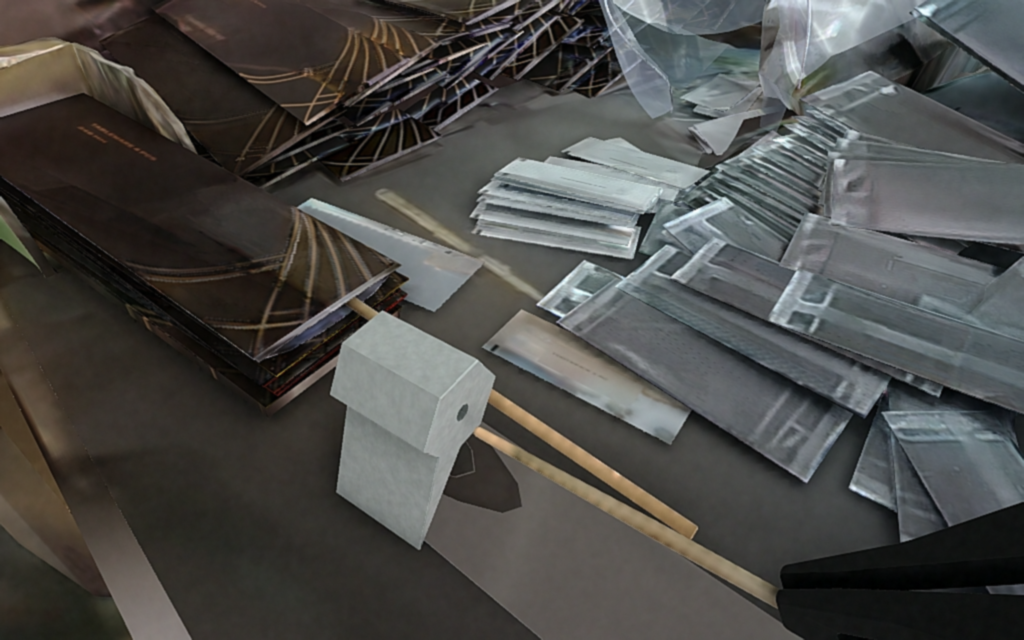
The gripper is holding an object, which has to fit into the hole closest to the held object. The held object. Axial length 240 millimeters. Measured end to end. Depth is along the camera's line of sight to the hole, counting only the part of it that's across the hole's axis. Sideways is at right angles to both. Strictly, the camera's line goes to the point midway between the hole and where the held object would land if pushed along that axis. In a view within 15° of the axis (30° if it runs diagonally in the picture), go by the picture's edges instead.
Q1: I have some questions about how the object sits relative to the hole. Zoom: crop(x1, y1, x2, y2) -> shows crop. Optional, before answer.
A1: crop(420, 360, 560, 500)
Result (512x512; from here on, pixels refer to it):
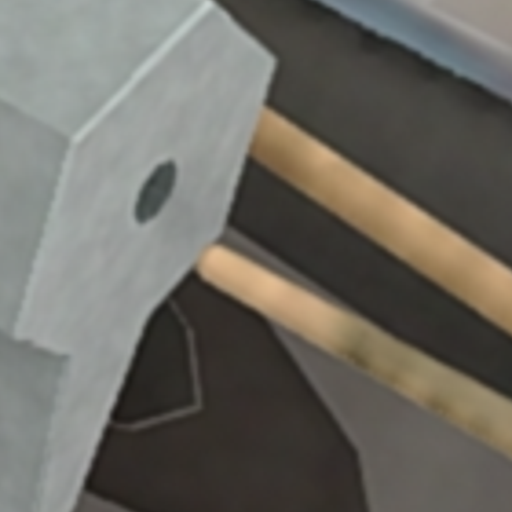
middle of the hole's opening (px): (155, 192)
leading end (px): (201, 256)
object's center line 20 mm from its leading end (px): (405, 370)
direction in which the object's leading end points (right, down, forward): [-0.87, -0.45, 0.18]
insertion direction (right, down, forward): [-0.83, -0.39, 0.40]
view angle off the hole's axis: 66°
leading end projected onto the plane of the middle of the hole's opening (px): (137, 219)
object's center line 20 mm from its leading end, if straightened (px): (396, 368)
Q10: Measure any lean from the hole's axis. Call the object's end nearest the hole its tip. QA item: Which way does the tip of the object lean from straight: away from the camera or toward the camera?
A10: The tip leans 13° toward the camera.
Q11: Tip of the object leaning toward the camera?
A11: Yes
